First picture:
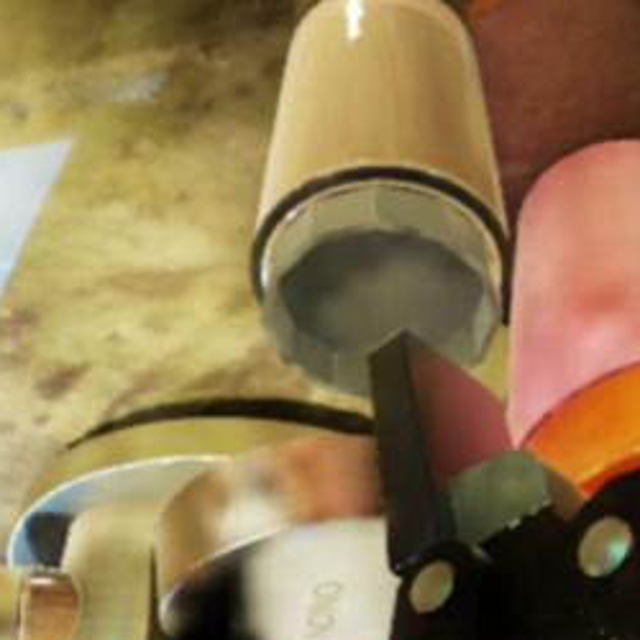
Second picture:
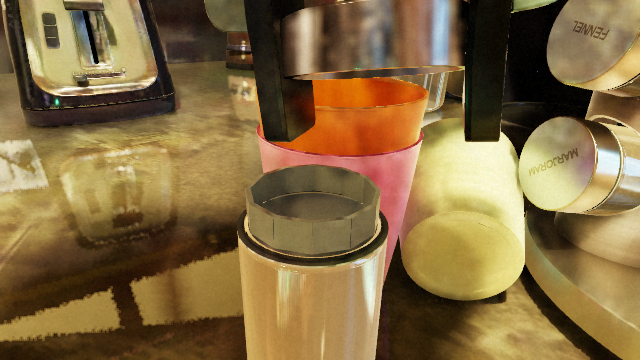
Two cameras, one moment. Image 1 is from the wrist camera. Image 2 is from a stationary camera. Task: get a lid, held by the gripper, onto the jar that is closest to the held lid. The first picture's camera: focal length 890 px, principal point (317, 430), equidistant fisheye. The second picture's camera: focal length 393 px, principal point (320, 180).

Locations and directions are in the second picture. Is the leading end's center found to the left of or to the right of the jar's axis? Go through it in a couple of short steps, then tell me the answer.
Leading end at (374, 74), jar at (313, 188)
Gap along the axis ≈ 32.0 mm
Pushed straight on, it lands at (366, 195)
Its miss has a component of 53.0 px to the right
Scale that way ≈ 3.65 px/mm
Offset = 53.0 / 3.65 = 14.5 mm
Answer: right
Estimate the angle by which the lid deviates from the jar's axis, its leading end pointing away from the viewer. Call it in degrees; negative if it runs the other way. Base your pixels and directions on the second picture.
-12
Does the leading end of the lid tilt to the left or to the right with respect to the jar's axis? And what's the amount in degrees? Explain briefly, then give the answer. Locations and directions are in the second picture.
Leading end at (374, 74)
10 mm back along its center line: (373, 29)
If it were straight, that would be at (378, 29)
The difference has a component of 3.5 px to the left
At about 4.38 px/mm, that's 3.5 / 4.38 = 0.8 mm
Its rear end leans asin(0.8 / 10) = 5° that way, so its leading end points to the right
Answer: right, 5°
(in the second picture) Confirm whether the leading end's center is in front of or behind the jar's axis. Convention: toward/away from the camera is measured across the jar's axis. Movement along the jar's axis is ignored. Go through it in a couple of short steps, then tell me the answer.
The second picture: leading end at (374, 74), jar at (313, 188)
The first picture: leading end at (308, 530), jar at (381, 319)
Let g be the gap along the axis, d the offset away from the second picture's camera, and s the offset to the right in the second picture
s ≈ 14.5 mm
In the second picture it looks 27.4 mm out along the axis: 0.9 g + 0.42 d - 0.03 s = 27.4
In the first picture it looks -9.8 mm across the axis (right is positive): 0.85 d - 0.52 s = -9.8
Solving: g = 32.2 mm, d = -2.7 mm
Answer: in front
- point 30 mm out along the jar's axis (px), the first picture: (379, 473)
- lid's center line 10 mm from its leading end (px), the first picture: (319, 592)
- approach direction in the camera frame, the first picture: [0.06, -0.76, 0.64]
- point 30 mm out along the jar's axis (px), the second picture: (314, 79)
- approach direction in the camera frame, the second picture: [-0.02, 0.91, 0.40]
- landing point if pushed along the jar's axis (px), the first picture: (320, 367)
